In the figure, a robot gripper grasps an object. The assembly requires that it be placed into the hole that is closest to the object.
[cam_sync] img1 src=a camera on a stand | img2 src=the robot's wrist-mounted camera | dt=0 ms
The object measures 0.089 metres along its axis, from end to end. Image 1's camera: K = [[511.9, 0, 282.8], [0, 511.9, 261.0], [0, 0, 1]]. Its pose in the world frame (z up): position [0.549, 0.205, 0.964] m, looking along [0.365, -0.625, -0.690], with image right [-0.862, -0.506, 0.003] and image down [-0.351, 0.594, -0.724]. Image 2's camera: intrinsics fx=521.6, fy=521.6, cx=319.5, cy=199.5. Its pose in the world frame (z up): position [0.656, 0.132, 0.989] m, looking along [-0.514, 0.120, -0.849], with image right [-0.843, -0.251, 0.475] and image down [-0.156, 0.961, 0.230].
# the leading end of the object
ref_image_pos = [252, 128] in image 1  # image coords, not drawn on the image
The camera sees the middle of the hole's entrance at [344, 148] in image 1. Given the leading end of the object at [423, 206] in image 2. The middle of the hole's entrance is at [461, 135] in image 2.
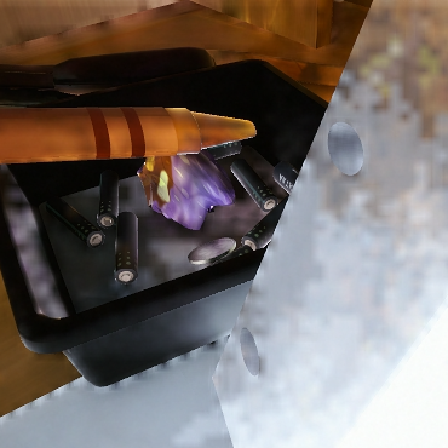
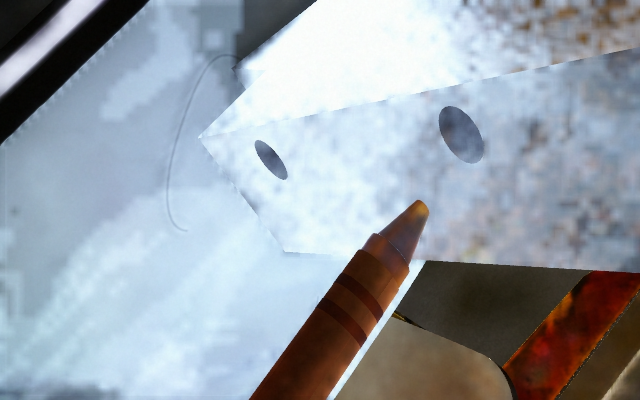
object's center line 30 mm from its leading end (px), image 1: [62, 133]
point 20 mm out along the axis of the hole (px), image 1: [249, 129]
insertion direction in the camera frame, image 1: [0.87, 0.05, 0.49]
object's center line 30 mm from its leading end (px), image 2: [324, 348]
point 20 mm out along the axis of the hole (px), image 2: [420, 205]
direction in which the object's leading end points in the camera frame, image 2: [0.58, -0.73, 0.36]
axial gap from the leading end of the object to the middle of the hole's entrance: 20 mm
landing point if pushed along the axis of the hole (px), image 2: [463, 137]
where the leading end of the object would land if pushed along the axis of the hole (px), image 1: [346, 147]
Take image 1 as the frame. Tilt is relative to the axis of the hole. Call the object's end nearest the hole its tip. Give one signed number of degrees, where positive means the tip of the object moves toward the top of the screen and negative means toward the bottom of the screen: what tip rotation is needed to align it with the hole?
-11.3
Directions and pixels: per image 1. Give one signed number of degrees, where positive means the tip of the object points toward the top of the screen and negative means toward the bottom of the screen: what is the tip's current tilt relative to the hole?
11.3
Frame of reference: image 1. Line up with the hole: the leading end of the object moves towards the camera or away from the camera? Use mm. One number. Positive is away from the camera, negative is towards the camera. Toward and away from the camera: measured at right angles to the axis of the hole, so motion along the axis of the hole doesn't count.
+1
